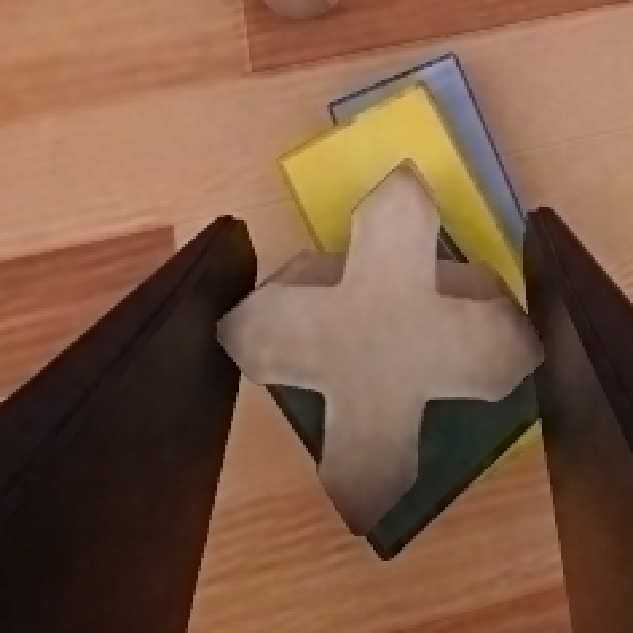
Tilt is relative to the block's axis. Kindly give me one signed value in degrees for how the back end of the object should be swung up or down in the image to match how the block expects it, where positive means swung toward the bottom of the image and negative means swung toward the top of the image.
-2°

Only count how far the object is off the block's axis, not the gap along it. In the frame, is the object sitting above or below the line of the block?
Above

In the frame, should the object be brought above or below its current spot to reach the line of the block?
Below

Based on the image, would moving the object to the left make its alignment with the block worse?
Yes

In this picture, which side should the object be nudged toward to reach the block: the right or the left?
It should be nudged toward the right.

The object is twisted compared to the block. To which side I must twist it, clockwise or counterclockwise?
Clockwise
